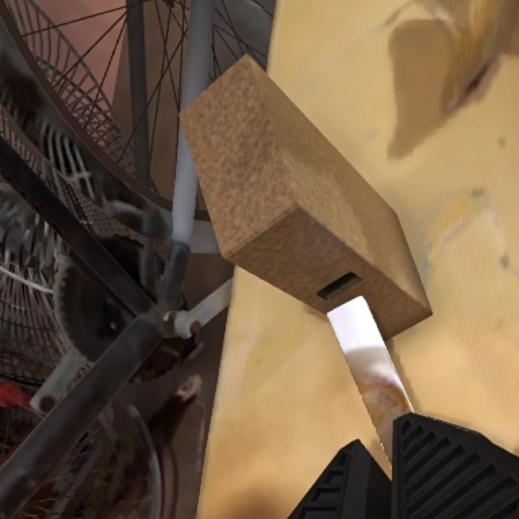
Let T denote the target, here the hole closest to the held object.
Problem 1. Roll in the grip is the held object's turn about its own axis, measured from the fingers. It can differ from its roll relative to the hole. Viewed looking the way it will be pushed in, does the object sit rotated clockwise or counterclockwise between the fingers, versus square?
clockwise
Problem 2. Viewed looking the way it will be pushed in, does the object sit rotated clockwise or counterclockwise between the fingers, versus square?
clockwise
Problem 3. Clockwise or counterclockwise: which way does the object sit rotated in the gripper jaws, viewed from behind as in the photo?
Clockwise
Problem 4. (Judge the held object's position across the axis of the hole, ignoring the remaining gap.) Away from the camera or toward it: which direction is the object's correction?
Away from the camera.
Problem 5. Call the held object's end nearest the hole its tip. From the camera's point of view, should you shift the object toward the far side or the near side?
The far side
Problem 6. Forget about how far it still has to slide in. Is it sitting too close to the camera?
Yes
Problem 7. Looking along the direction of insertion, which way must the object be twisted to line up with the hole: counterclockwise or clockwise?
counterclockwise
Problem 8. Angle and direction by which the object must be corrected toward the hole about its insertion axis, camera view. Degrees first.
13° counterclockwise
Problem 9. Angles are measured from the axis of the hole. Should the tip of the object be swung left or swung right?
It should be swung right.
